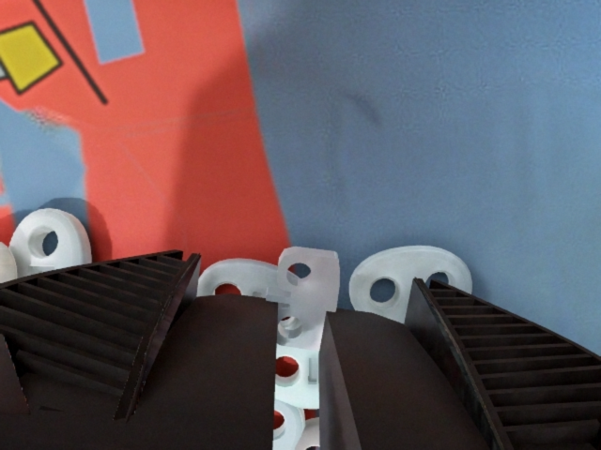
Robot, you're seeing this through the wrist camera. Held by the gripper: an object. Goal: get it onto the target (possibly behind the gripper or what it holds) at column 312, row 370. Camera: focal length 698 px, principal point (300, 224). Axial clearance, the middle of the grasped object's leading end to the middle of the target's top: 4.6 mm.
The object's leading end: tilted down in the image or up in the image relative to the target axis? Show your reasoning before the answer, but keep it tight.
Leading end at (301, 294)
10 mm back along its center line: (301, 321)
If it were straight, that would be at (302, 305)
The difference has a component of 15.6 px down in the image
At about 6.06 px/mm, that's 15.6 / 6.06 = 2.6 mm
Its back end leans asin(2.6 / 10) = 15° that way, so its leading end points up in the image
Answer: Up
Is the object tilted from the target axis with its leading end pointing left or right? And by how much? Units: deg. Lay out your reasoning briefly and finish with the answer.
Leading end at (301, 294)
10 mm back along its center line: (301, 321)
If it were straight, that would be at (302, 305)
The difference has a component of 1.7 px left
At about 6.17 px/mm, that's 1.7 / 6.17 = 0.3 mm
Its back end leans asin(0.3 / 10) = 2° that way, so its leading end points right
Answer: Right, 2 degrees
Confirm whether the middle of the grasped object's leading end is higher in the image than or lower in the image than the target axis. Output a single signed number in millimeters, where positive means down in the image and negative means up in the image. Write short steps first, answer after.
Leading end at (301, 294), target at (312, 370)
Gap along the axis ≈ 4.6 mm
Pushed straight on, it lands at (300, 289)
Its miss has a component of 81.1 px up in the image
Scale that way ≈ 5.35 px/mm
Offset = 81.1 / 5.35 = 15.2 mm
Answer: -15.2
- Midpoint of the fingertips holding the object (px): (298, 328)
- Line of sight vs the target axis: 17 degrees
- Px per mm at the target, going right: 5.4
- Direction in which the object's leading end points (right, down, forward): [0.01, -0.34, 0.94]
